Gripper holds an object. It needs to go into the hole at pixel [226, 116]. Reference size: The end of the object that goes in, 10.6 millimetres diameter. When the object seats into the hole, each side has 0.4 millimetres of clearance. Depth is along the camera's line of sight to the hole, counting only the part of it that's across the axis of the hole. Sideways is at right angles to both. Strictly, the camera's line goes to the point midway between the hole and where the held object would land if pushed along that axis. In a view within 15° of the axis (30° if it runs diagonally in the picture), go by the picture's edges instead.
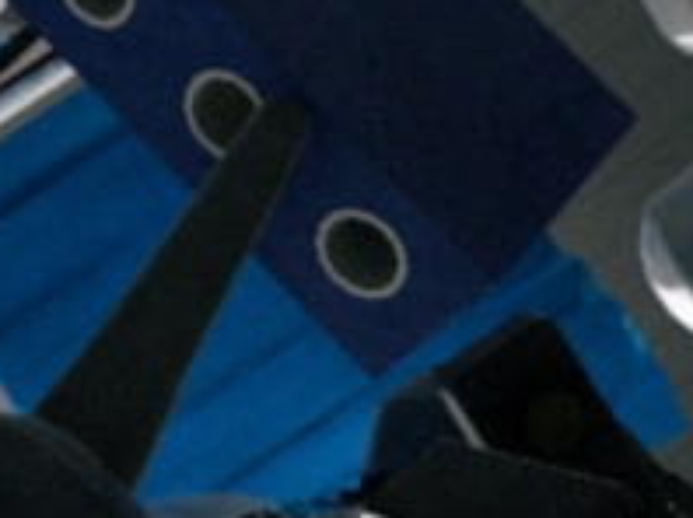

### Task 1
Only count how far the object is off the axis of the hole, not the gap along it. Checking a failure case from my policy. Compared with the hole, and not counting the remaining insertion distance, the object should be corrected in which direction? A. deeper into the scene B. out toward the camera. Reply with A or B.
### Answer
A
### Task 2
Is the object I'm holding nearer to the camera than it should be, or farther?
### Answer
It's nearer than it should be.
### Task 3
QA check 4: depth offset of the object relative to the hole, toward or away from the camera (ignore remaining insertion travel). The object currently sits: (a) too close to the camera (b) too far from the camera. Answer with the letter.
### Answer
a
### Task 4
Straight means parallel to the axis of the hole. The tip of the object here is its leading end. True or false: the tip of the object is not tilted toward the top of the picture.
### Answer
False
